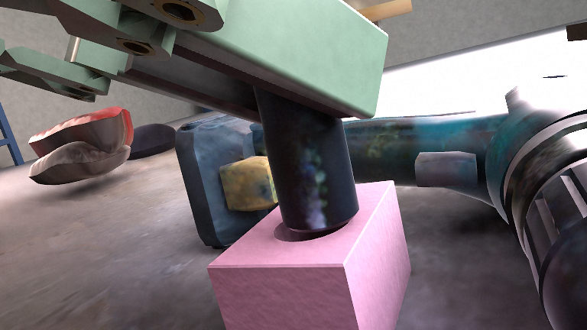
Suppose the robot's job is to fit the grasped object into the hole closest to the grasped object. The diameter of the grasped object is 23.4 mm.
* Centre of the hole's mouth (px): (311, 223)
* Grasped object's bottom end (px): (321, 218)
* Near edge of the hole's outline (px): (314, 239)
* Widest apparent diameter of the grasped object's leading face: 78 px
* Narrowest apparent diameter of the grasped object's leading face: 27 px
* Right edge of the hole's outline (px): (350, 214)
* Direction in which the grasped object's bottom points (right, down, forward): [0.22, 0.96, 0.19]
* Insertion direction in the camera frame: [0.24, 0.95, 0.20]
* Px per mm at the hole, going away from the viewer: 1.2
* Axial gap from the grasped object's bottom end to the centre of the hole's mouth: 0.0012 m
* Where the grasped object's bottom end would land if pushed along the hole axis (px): (322, 222)
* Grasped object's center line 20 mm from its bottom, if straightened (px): (306, 155)
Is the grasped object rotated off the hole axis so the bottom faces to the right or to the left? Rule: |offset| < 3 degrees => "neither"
neither
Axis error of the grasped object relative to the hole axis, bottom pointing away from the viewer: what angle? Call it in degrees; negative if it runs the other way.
0
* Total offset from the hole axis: 0.0035 m
